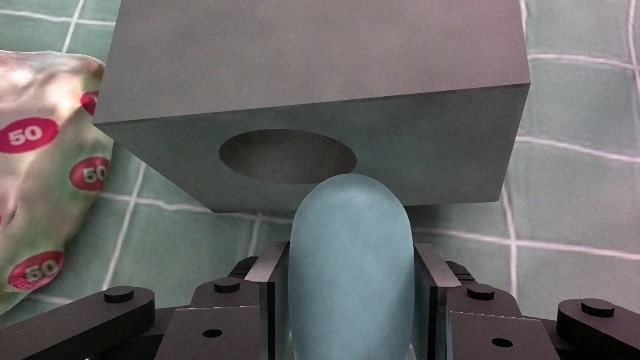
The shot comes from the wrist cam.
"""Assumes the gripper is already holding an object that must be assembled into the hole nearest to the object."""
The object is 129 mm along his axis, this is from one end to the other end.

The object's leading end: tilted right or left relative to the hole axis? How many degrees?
left, 1 degree
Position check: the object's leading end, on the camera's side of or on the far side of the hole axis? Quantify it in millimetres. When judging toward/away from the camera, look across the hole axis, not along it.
far side, 2.1 mm
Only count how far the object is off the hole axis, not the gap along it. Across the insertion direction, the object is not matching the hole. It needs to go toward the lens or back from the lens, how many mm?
Toward the lens, 2.1 mm.
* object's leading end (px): x=350, y=177
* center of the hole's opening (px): x=288, y=160
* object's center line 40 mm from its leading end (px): x=351, y=331
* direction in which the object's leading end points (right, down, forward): [0.02, -0.93, 0.36]
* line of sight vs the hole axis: 66 degrees
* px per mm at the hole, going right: 3.7
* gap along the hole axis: 3.2 mm
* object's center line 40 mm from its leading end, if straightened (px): x=348, y=331
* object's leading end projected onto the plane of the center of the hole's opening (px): x=351, y=166
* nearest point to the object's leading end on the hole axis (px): x=287, y=171
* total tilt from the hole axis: 1 degree
